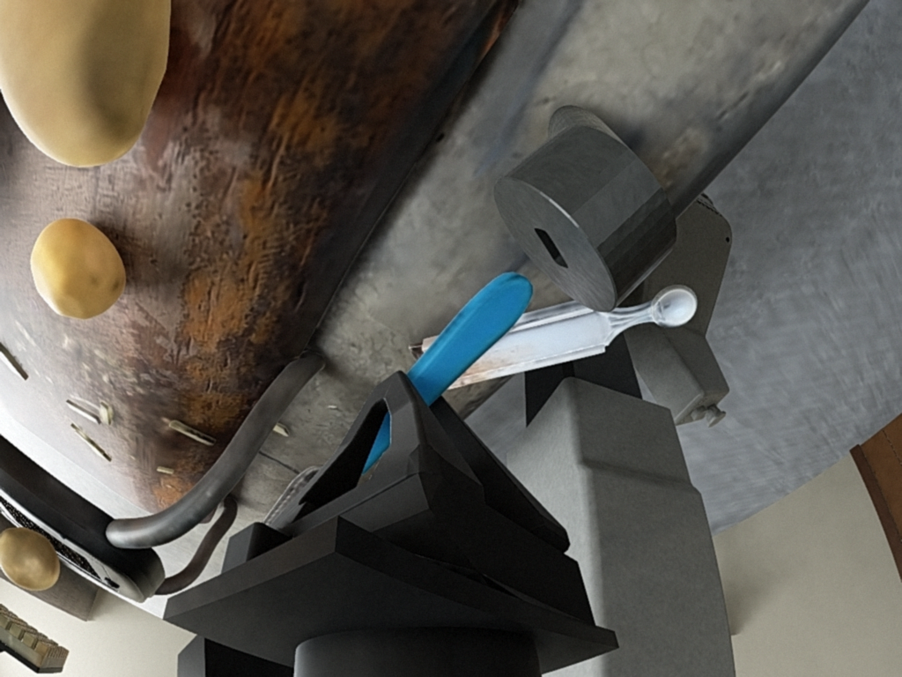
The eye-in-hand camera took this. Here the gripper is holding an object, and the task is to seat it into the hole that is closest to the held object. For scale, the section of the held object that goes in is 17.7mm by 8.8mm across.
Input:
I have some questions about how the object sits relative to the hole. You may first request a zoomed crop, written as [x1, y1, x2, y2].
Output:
[400, 210, 640, 450]
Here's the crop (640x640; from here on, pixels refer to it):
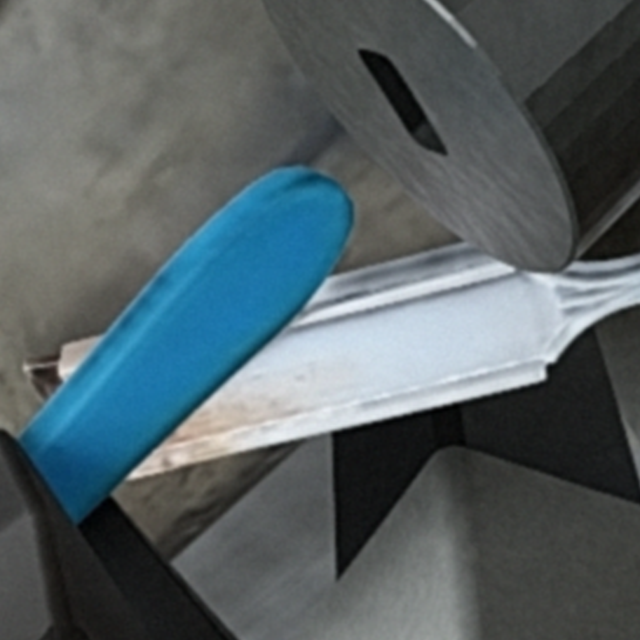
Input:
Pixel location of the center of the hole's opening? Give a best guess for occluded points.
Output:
[403, 102]
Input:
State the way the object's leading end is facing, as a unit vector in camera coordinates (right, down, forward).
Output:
[0.69, -0.73, 0.02]
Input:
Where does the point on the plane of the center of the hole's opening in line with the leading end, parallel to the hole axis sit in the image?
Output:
[397, 124]
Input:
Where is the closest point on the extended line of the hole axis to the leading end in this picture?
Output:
[336, 162]
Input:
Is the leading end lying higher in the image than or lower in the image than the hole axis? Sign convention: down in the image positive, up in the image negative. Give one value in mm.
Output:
1.7
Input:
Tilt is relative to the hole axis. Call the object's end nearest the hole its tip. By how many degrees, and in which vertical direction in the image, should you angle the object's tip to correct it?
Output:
5° down
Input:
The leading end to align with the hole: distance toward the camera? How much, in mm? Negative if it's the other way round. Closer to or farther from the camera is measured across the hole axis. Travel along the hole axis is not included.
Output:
8.7
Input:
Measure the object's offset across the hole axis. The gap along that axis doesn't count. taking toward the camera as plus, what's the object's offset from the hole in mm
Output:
-8.7 mm
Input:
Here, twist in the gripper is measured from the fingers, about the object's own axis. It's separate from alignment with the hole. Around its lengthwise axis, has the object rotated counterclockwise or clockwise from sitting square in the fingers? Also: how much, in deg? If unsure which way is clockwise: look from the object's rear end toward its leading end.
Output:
Counterclockwise, 2 degrees
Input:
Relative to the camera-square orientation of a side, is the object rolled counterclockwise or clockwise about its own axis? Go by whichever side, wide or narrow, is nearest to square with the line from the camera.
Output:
Clockwise
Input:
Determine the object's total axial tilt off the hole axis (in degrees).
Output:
5 degrees
